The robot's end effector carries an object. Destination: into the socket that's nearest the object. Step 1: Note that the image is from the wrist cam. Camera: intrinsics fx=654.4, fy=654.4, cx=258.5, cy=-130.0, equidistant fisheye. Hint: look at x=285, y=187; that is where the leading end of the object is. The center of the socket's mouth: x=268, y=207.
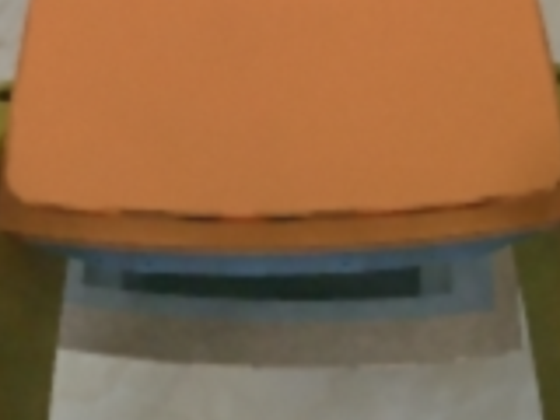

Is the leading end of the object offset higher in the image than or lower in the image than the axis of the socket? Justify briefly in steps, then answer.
Leading end at x=285, y=187, socket at x=268, y=207
Gap along the axis ≈ 7.9 mm
Pushed straight in, it lands at x=285, y=195
Its miss has a component of 11.8 px toward the top of the picture
Scale that way ≈ 5.07 px/mm
Offset = 11.8 / 5.07 = 2.3 mm
Answer: Higher
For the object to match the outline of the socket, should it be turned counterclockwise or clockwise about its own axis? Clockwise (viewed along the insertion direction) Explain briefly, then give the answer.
Across its leading end, its midline runs from x=108, y=184 to x=462, y=175
Matched to the socket, that would run from x=108, y=178 to x=462, y=181
So it's rolled about 2° counterclockwise
Answer: Clockwise
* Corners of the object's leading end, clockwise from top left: x=115, y=103, x=452, y=95, x=471, y=260, x=102, y=268
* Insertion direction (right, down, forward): [0.04, 0.62, 0.78]
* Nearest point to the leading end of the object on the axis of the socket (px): x=267, y=200
